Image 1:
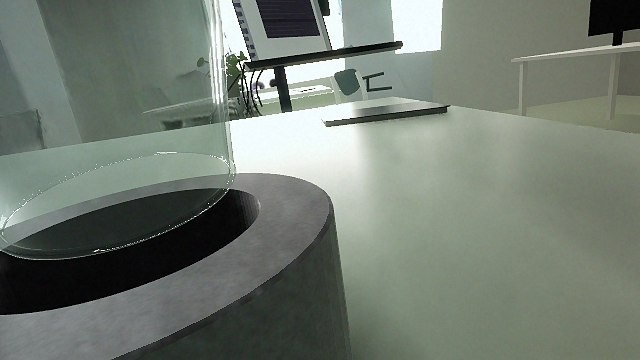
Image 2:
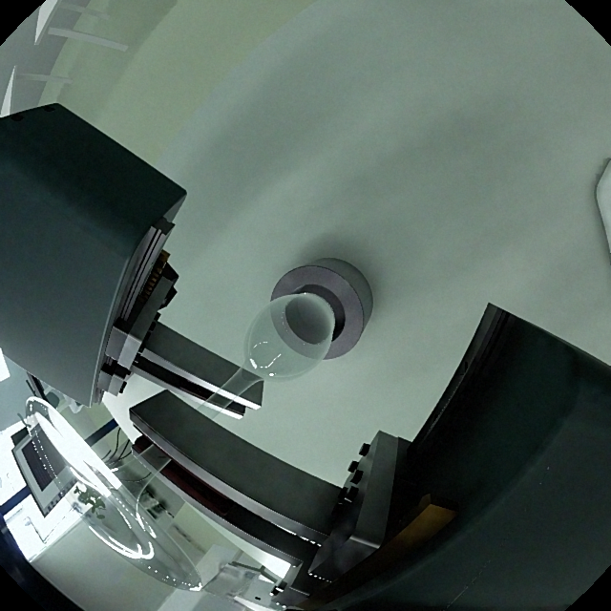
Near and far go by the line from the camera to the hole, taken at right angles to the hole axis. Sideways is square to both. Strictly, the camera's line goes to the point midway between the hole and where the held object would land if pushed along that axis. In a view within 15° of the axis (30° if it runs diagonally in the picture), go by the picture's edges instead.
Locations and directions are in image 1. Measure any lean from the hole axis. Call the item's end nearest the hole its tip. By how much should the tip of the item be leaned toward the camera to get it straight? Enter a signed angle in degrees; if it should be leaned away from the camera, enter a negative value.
10°
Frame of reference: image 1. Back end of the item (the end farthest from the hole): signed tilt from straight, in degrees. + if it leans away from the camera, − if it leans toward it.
-10°
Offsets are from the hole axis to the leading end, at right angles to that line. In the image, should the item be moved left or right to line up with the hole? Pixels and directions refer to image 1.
Left
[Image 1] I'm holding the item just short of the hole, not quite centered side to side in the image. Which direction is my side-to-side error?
Rightward.
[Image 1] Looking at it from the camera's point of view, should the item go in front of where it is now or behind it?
front
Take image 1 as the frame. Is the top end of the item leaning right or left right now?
Left
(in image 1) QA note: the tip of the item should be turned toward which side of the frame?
Left
